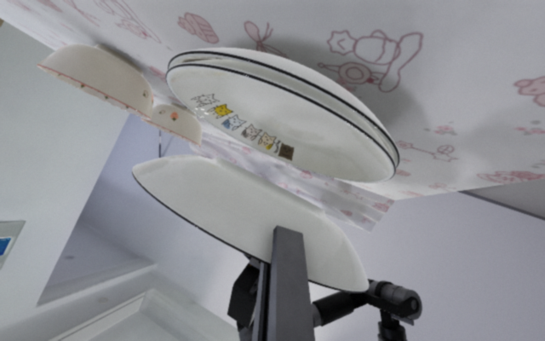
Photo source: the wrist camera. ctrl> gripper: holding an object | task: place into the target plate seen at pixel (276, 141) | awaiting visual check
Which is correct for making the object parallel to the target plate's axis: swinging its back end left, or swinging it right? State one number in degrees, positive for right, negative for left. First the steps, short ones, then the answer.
Leading end at (270, 184)
30 mm back along its center line: (255, 213)
If it were straight, that would be at (257, 214)
The difference has a component of 2.1 px left
At about 1.08 px/mm, that's 2.1 / 1.08 = 1.9 mm
Its back end leans asin(1.9 / 30) = 4° that way, so its leading end points right
Answer: 4

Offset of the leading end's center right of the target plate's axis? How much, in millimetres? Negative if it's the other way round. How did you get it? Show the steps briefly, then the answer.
Leading end at (270, 184), target plate at (276, 141)
Gap along the axis ≈ 40.2 mm
Pushed straight in, it lands at (286, 145)
Its miss has a component of 11.2 px right
Scale that way ≈ 1.05 px/mm
Offset = 11.2 / 1.05 = 10.7 mm
Answer: 10.7

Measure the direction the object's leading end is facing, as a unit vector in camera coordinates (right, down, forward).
[0.45, -0.89, 0.09]

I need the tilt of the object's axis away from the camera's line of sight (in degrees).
89°

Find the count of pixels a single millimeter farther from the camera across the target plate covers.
0.2

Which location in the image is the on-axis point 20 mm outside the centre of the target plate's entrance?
(268, 160)
